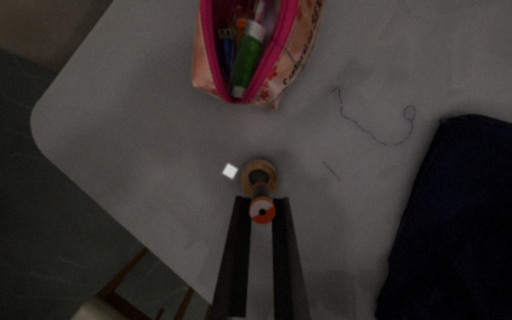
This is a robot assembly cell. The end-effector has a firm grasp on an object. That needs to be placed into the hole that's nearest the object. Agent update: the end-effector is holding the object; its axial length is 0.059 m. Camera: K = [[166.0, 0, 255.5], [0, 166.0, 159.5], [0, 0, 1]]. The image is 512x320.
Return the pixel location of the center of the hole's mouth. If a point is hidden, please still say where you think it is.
[258, 180]
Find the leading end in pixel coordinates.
[260, 190]
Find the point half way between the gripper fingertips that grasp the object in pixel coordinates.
[261, 206]
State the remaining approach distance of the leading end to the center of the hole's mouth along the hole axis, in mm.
Hard to tell from this far: about 16 to 37 mm. A closer look would settle it.
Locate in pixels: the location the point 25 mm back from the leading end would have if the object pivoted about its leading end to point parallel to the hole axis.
[260, 200]
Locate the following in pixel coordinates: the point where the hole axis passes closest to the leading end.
[258, 188]
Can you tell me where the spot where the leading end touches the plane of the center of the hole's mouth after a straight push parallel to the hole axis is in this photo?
[260, 182]
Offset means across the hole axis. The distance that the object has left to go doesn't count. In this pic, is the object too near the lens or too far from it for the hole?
Too far
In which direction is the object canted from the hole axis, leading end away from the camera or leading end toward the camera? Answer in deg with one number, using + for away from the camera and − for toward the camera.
6
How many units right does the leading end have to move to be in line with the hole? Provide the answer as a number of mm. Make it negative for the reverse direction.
-2.7
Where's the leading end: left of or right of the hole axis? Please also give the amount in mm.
2.7 mm right
